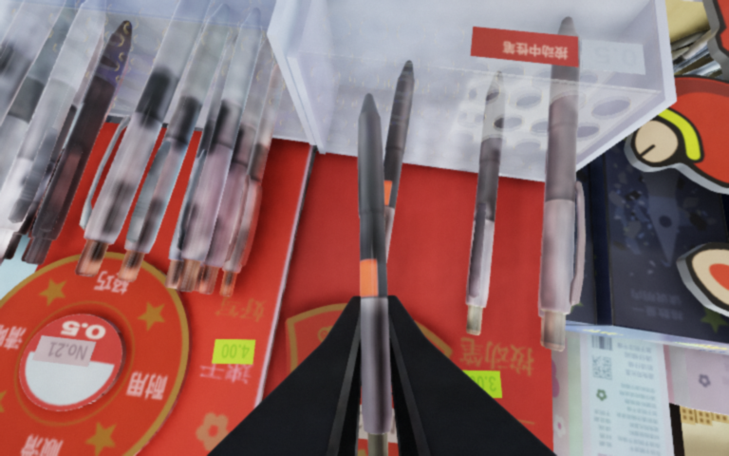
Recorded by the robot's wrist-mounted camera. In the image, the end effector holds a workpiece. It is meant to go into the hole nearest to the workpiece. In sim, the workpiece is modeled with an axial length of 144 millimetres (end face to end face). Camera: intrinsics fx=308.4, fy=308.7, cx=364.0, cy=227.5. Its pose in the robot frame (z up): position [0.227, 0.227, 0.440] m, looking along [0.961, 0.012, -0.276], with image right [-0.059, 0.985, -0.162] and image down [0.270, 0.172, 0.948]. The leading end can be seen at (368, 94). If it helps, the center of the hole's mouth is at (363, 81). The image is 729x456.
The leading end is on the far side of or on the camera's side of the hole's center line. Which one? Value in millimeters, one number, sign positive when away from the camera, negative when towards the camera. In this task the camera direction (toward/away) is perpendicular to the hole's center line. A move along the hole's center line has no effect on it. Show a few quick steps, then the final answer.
Leading end at (368, 94), hole at (363, 81)
Gap along the axis ≈ 2.5 mm
Pushed straight in, it lands at (369, 90)
Its miss has a component of 7.7 px away from the camera
Scale that way ≈ 1.59 px/mm
Offset = 7.7 / 1.59 = 4.8 mm
Answer: 4.8
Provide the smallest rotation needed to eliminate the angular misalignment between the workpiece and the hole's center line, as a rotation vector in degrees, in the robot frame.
[10, 2, 0]
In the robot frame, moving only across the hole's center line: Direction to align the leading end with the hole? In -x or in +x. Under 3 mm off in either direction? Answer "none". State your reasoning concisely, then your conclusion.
Move right ≈ -3.4 mm, along [0.07, 1.00, 0.00]
Move away from the camera ≈ -4.8 mm, along [1.00, -0.07, 0.00]
x: -3.4 × 0.07 + -4.8 × 1.0 = -5.0 mm
Answer: -x
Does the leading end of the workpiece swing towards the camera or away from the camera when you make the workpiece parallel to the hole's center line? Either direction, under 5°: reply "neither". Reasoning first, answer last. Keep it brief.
Leading end at (368, 94)
50 mm back along its center line: (371, 196)
If it were straight, that would be at (349, 196)
The difference has a component of 2.5 px towards the camera
At about 0.92 px/mm, that's 2.5 / 0.92 = 2.7 mm
Its rear end leans asin(2.7 / 50) = 3° that way, so its leading end points away from the camera
Answer: neither
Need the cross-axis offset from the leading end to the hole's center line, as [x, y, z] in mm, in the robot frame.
[-5.1, -3.1, 0.0]
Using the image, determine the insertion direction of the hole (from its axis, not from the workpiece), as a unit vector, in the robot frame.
[0.00, 0.00, -1.00]
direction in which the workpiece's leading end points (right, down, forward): [-0.02, -0.95, 0.31]
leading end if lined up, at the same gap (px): (362, 85)
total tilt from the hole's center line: 10°
